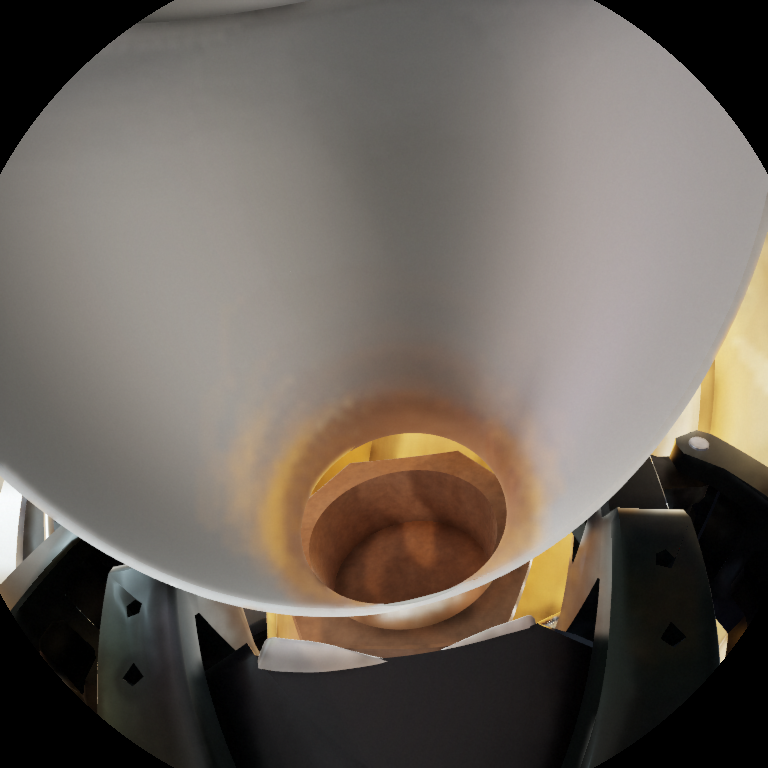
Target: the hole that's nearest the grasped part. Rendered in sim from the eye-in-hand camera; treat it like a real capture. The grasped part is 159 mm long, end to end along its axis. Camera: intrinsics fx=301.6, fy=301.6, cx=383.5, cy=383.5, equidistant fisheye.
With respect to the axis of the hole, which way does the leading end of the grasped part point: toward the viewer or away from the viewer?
Away

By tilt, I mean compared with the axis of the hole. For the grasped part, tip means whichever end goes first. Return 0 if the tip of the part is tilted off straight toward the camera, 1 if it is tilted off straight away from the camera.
1

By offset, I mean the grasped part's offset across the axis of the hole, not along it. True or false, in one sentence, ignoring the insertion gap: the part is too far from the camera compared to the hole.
False, it is not too far from the camera.

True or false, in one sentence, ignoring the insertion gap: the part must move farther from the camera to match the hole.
True, it must move farther from the camera.

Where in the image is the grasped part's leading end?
[403, 519]

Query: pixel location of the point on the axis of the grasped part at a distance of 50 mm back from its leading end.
[380, 435]

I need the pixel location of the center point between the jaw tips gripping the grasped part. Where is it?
[389, 433]

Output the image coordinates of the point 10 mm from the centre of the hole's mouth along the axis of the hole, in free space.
[398, 510]

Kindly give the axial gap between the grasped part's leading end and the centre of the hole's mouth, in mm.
15.6 mm

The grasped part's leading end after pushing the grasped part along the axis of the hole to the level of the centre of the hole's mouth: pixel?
[408, 546]
